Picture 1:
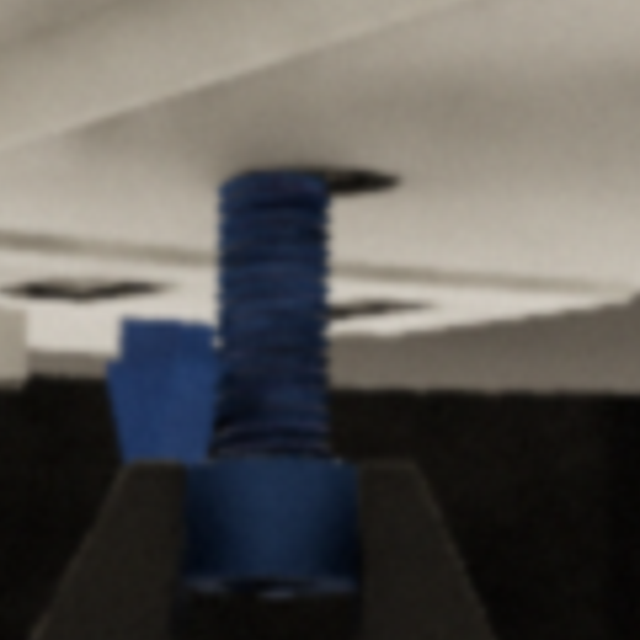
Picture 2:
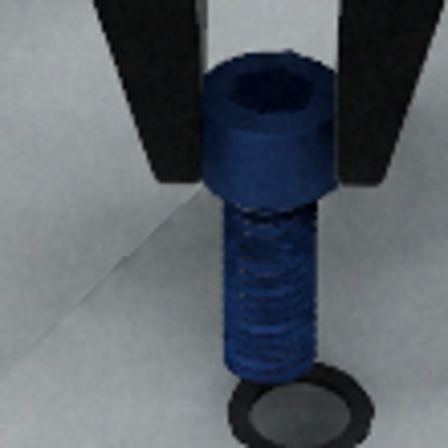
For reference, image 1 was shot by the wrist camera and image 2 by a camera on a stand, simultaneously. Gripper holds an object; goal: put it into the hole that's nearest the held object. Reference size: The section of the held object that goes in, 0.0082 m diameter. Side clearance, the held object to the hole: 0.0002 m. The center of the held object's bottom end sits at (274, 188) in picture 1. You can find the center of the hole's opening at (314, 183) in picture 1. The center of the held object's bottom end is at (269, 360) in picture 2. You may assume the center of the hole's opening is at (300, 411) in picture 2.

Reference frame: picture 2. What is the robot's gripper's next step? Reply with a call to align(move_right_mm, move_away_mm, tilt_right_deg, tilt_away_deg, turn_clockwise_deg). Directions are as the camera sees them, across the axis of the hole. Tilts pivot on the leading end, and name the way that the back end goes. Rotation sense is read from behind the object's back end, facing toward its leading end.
align(2.7, -5.1, -1, -8, 0)
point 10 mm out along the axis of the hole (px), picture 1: (313, 316)
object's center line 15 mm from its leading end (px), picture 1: (274, 393)
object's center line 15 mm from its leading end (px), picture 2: (271, 220)
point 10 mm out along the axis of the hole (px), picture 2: (300, 329)
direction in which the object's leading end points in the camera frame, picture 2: [0.00, 0.81, 0.58]
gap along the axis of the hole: 1.2 mm
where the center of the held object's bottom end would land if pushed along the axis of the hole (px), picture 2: (269, 370)
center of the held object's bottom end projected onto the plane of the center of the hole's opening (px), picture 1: (274, 171)
